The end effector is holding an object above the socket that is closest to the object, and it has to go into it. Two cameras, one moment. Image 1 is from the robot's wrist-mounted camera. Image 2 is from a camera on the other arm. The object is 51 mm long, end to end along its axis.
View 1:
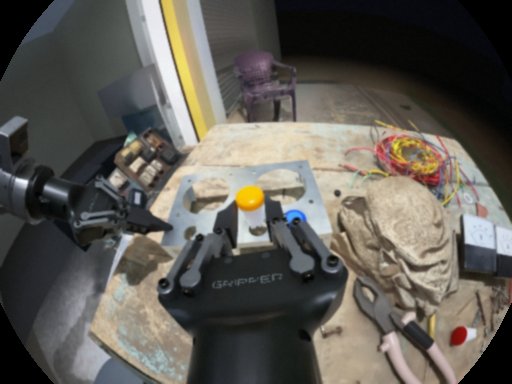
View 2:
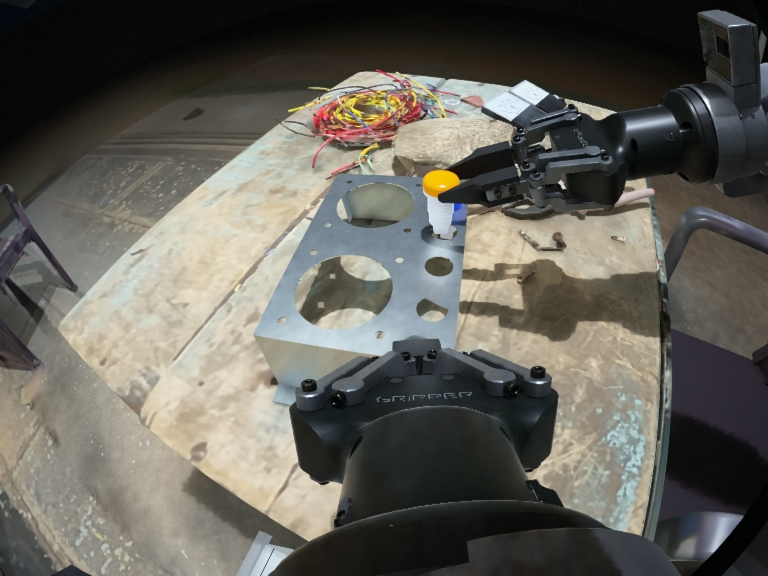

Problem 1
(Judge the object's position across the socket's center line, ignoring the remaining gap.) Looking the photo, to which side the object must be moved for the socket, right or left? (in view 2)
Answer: Right
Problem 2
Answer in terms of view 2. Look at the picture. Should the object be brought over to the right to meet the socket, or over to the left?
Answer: right
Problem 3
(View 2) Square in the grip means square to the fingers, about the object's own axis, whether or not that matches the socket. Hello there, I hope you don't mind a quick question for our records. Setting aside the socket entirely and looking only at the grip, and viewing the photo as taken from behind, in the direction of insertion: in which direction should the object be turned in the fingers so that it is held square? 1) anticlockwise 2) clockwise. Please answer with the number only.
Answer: 2
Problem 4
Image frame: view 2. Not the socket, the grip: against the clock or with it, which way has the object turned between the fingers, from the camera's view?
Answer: against
